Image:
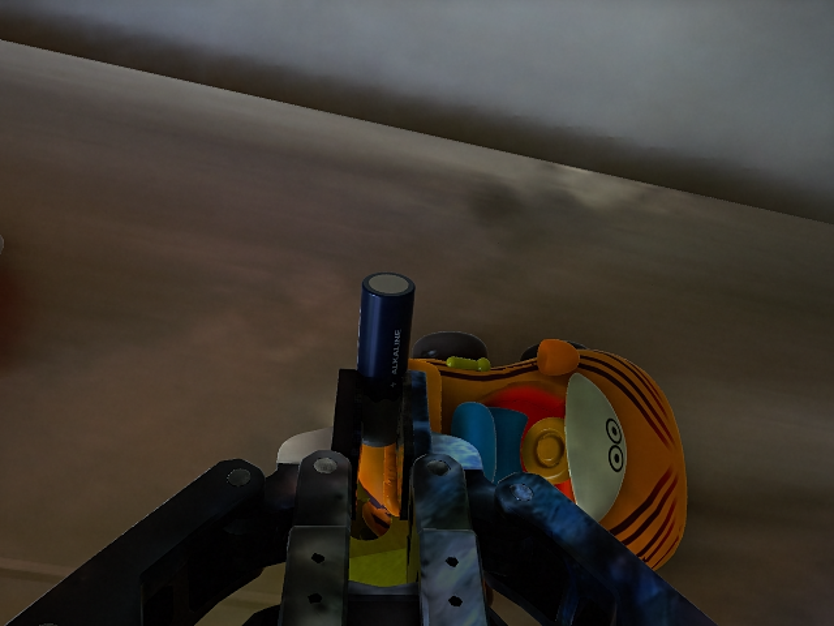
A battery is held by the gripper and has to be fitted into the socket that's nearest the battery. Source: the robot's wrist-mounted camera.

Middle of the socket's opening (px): (366, 519)
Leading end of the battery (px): (376, 435)
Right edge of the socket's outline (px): (391, 519)
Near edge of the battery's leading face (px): (376, 451)
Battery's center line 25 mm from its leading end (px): (382, 364)
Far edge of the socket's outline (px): (367, 498)
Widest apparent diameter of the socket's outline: 51 px
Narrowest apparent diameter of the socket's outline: 42 px
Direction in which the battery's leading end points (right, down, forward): [-0.09, 0.86, 0.50]
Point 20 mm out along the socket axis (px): (368, 475)
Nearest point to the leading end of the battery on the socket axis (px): (368, 462)
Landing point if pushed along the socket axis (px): (374, 491)

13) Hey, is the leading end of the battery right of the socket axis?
Yes

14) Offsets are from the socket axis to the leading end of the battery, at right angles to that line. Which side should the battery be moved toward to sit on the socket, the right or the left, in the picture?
left

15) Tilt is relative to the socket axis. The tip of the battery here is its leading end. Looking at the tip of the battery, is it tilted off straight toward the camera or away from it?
Toward

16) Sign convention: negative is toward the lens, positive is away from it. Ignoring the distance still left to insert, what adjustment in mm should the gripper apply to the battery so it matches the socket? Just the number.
-10.3

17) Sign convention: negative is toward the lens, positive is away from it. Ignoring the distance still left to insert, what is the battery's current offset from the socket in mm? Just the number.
10.3
